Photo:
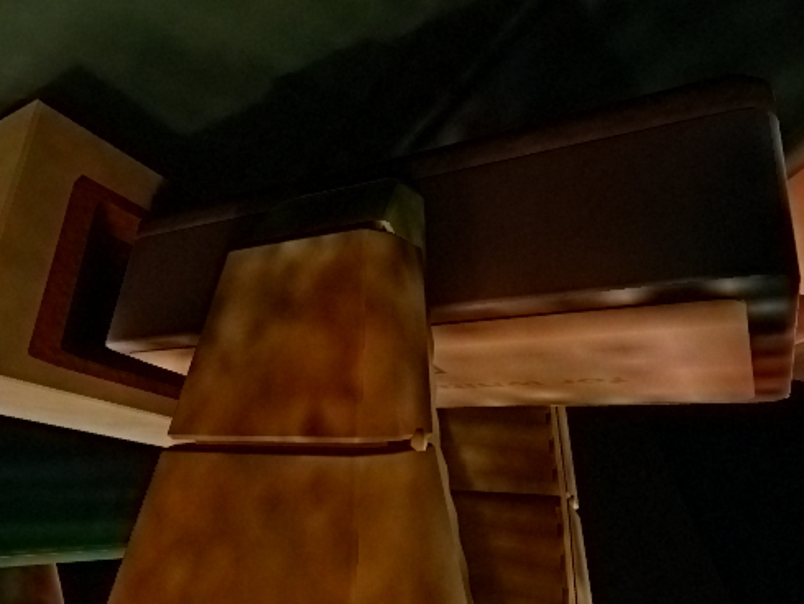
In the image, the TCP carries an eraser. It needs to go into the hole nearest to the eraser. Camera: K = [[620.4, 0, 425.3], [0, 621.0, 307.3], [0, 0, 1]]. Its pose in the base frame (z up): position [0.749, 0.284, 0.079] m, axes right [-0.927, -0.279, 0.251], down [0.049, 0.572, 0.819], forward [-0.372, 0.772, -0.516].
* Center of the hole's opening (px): (206, 322)
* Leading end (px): (222, 327)
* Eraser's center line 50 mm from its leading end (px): (394, 308)
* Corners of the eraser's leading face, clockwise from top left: (136, 217), (306, 313), (290, 412), (99, 347)
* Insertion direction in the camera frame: [-0.87, 0.18, 0.46]
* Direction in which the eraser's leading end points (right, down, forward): [-0.89, 0.09, 0.45]
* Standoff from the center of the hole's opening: 2 mm
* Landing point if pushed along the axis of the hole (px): (216, 328)
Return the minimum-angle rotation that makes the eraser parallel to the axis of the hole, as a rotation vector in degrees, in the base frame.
[4, -3, 2]
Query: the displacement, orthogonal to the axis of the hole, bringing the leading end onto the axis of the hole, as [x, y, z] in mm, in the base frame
[2.2, -2.3, -0.4]
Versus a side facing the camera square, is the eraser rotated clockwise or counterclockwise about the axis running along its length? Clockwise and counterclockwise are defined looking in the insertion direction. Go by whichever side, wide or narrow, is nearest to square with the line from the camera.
Clockwise
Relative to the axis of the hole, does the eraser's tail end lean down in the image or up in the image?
Down
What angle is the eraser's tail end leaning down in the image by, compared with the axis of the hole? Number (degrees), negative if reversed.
5
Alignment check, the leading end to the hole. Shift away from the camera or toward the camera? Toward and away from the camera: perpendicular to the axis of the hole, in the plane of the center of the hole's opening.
Toward
